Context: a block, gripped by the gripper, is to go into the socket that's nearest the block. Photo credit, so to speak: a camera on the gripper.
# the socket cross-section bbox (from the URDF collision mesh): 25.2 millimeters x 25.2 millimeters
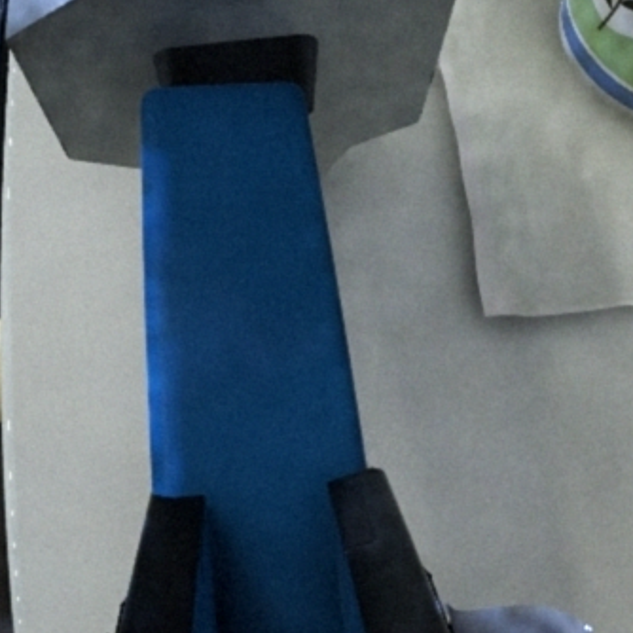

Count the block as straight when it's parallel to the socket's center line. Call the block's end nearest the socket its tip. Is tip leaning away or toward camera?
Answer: away

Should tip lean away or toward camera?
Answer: toward

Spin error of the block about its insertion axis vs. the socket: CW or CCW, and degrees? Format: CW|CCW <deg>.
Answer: CW 6

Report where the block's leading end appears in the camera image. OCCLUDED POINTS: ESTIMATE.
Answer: [220, 129]

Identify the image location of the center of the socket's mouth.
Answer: [238, 85]

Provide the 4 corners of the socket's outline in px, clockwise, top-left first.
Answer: [150, 50], [318, 32], [313, 116], [171, 131]

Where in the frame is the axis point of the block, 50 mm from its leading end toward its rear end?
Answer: [250, 444]

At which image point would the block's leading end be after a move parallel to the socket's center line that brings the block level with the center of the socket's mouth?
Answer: [216, 86]

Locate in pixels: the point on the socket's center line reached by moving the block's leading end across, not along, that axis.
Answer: [243, 128]
